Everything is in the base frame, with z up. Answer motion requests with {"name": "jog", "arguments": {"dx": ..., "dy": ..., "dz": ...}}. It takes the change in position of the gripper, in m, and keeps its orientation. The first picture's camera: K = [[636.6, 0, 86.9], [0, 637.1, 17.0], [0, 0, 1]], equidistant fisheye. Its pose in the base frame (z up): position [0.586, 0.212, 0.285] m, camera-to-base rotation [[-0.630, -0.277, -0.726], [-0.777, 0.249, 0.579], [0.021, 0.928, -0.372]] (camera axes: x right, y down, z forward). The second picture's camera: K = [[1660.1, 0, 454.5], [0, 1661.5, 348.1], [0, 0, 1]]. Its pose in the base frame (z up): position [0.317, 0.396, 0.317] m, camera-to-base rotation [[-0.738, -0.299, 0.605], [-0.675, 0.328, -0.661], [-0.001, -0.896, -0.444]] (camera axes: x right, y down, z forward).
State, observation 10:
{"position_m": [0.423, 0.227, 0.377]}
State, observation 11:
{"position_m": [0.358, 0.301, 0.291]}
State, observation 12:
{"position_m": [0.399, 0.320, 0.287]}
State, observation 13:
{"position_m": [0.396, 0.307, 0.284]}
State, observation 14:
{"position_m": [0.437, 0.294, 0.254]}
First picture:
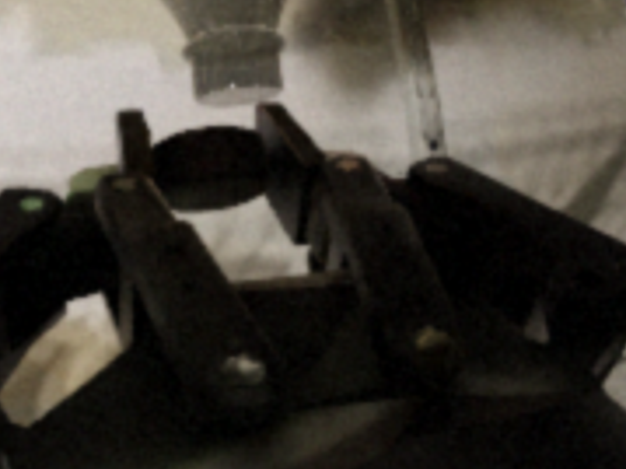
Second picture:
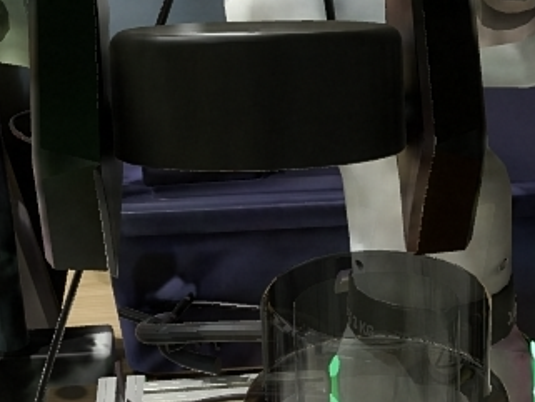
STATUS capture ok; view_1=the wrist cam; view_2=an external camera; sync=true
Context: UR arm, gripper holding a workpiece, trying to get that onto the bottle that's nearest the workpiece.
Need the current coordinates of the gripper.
[0.437, 0.294, 0.254]

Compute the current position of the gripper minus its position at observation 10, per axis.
[0.014, 0.067, -0.123]
